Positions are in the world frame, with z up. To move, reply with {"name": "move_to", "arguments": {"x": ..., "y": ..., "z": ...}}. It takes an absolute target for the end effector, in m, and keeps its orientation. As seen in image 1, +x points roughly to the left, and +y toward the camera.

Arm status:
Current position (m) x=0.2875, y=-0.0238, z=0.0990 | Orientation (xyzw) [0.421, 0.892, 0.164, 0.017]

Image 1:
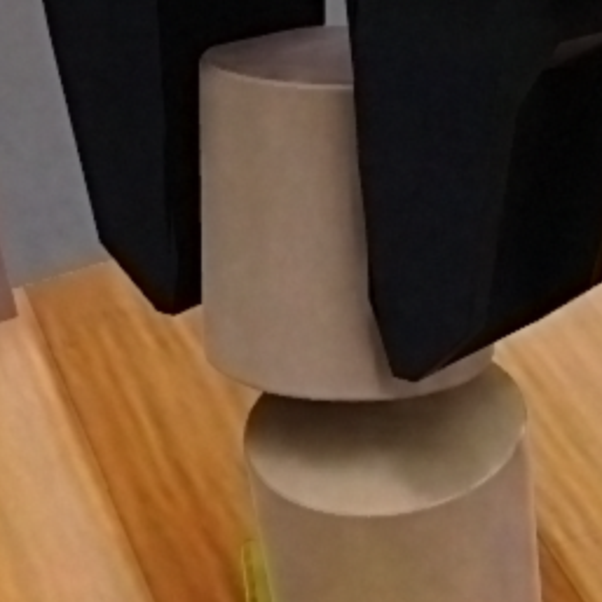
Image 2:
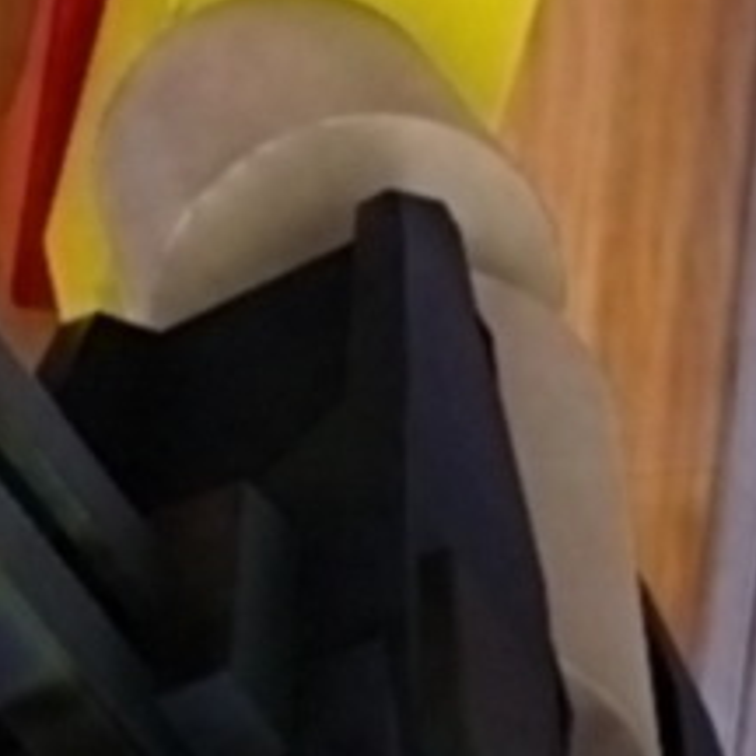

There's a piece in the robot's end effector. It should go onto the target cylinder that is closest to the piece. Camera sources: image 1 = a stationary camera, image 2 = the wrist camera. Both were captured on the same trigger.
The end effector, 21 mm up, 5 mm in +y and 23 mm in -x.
{"name": "move_to", "arguments": {"x": 0.2645, "y": -0.0188, "z": 0.1200}}
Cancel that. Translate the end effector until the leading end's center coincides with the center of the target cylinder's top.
{"name": "move_to", "arguments": {"x": 0.2856, "y": -0.0180, "z": 0.0943}}
